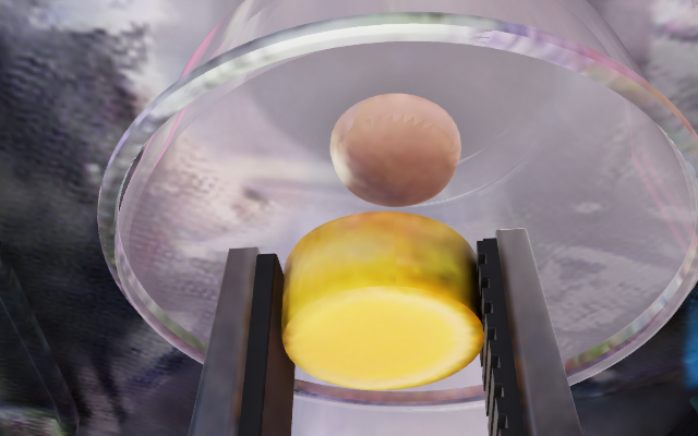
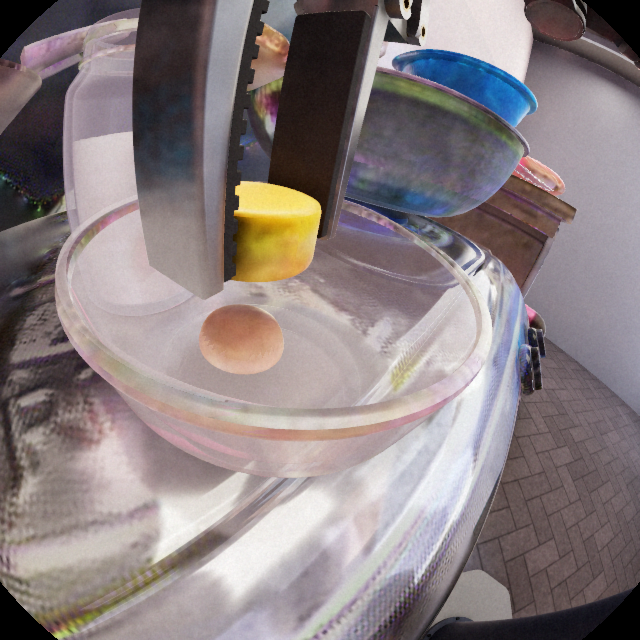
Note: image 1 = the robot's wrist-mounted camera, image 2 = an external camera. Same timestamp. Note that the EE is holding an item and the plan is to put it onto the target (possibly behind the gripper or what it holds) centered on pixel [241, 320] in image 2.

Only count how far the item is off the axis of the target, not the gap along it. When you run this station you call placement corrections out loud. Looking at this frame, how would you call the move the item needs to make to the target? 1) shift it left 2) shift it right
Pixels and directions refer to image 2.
1
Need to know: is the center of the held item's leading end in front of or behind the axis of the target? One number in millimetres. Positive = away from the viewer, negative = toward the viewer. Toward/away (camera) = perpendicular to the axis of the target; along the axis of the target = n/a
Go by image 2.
3.6
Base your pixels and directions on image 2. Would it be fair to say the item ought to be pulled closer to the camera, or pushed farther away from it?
pulled
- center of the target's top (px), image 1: (397, 177)
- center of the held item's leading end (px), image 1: (381, 270)
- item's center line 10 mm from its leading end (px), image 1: (380, 321)
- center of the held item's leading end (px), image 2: (249, 250)
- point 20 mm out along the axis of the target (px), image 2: (246, 253)
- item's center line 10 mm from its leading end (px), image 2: (254, 211)
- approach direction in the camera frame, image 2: [-0.21, 0.78, 0.59]
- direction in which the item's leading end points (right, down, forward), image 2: [-0.22, 0.78, 0.59]
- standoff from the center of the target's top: 19.2 mm
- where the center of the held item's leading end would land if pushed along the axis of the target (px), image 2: (244, 312)
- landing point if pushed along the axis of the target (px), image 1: (381, 185)
